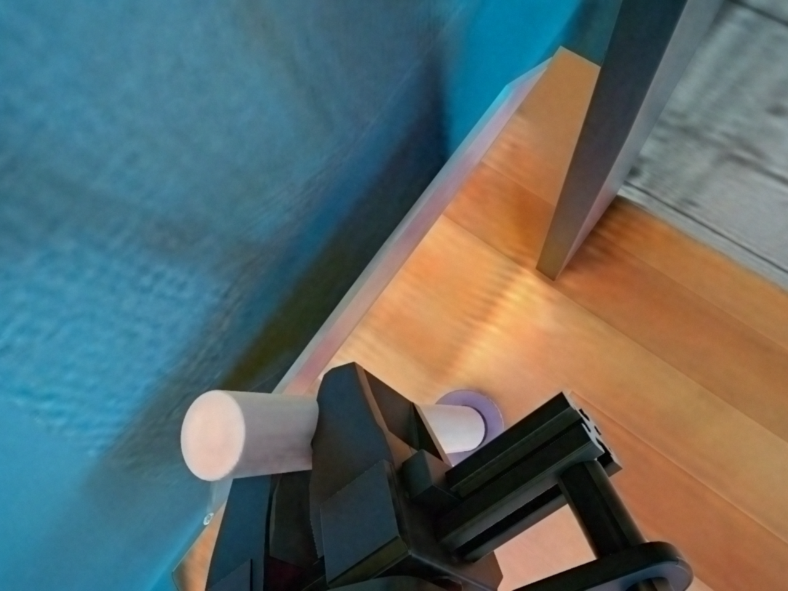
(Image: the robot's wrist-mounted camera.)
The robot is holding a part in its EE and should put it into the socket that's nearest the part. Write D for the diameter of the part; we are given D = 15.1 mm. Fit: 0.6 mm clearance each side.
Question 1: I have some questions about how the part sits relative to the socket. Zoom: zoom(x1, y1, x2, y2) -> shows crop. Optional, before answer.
zoom(410, 370, 510, 470)
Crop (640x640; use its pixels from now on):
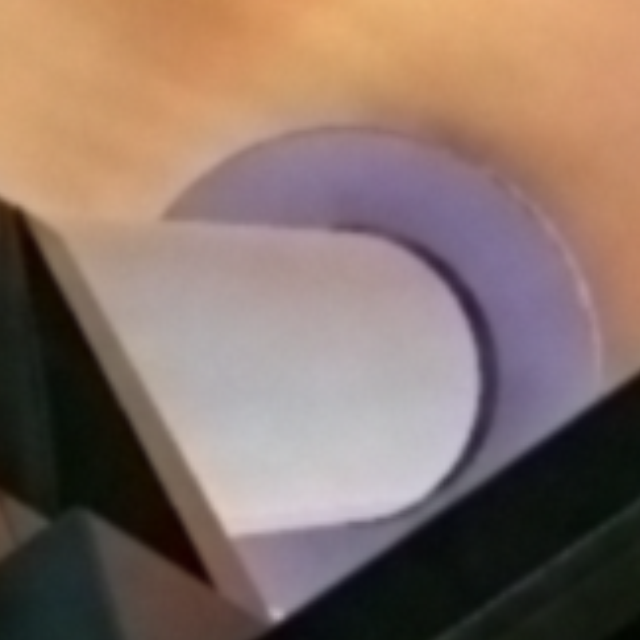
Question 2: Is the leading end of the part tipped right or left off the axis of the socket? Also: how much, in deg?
Right, 18 deg
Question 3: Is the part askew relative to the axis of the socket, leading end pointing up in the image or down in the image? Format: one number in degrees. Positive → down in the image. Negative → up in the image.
+1
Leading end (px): (348, 375)
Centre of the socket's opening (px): (349, 373)
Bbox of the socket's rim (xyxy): [203, 224, 497, 525]
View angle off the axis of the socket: 4 deg
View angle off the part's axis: 22 deg
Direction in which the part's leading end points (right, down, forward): [0.48, 0.19, 0.86]
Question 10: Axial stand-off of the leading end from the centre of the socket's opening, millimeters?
Unclear when looking along the axis: roughly 0 to 16 mm. A look from the side would help.
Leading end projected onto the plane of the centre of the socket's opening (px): (355, 371)
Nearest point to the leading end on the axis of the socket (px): (343, 377)
